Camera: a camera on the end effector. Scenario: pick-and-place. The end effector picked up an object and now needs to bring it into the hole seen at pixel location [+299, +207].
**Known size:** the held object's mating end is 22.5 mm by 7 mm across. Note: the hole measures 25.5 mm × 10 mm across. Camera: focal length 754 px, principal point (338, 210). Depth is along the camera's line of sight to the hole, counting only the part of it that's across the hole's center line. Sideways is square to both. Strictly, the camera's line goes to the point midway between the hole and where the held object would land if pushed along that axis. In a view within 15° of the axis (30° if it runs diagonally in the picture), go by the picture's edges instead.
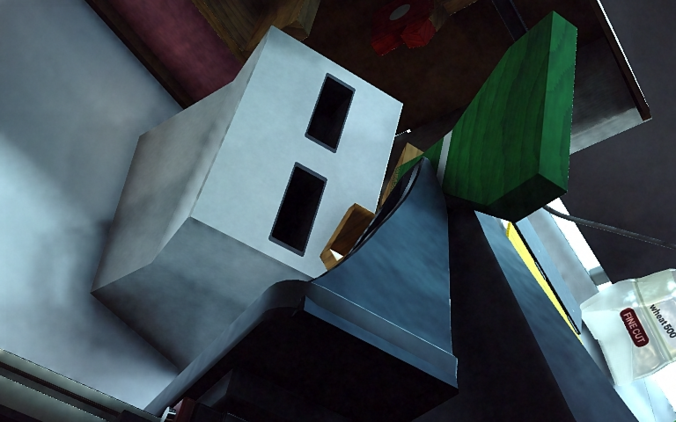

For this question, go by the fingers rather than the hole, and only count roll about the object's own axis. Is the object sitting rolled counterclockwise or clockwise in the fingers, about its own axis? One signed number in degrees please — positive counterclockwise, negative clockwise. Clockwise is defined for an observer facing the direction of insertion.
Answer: 0.6
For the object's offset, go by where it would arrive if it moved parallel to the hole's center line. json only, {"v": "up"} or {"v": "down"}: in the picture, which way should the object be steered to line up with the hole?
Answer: {"v": "up"}
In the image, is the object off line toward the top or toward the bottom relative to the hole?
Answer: Toward the bottom
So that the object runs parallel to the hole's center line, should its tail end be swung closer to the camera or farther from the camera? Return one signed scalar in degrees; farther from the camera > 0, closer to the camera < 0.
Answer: -1.4
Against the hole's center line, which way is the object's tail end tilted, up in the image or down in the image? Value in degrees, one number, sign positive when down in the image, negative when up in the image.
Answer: 1.0
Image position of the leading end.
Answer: (330, 261)
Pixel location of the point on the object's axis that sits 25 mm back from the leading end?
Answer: (380, 224)
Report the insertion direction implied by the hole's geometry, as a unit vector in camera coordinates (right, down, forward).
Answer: [-0.48, 0.42, 0.77]
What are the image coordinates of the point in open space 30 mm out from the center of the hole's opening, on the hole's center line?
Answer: (351, 157)
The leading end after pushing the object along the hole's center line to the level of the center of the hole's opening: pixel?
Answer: (320, 269)
